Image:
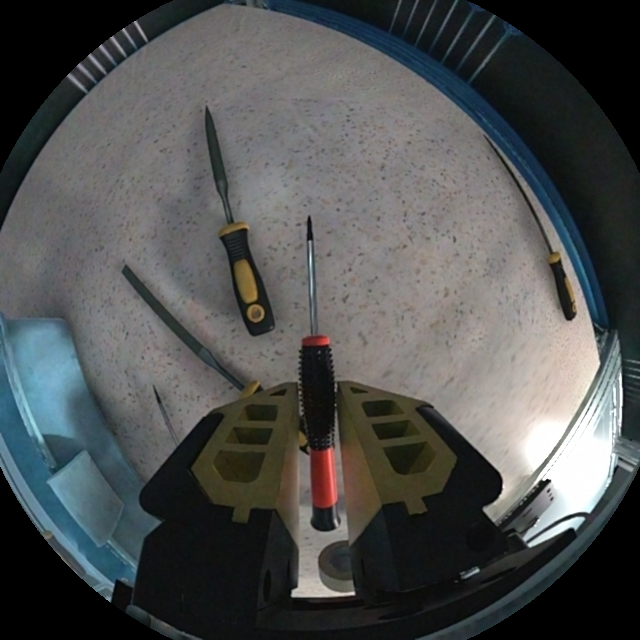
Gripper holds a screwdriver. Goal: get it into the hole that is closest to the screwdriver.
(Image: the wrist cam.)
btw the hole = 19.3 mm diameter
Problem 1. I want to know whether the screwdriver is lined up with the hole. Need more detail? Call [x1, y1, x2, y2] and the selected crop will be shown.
[220, 440, 420, 640]
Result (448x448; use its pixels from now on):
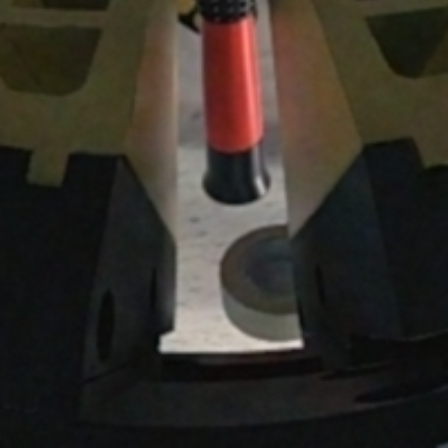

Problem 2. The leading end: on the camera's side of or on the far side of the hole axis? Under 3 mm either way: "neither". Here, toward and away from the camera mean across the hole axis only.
Far side

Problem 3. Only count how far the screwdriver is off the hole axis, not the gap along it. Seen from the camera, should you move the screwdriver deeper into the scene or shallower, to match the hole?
Shallower

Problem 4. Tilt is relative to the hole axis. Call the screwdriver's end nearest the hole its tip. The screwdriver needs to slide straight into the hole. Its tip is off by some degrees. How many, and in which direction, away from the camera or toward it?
4.4 degrees, toward the camera.

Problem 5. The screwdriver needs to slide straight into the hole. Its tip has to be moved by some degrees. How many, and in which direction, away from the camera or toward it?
4.4 degrees, away from the camera.
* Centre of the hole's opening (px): (282, 267)
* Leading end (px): (236, 186)
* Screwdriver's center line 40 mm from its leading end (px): (227, 49)
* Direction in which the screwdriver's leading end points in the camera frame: [0.05, 1.00, -0.02]
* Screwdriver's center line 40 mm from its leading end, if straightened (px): (229, 58)
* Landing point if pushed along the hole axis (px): (240, 254)
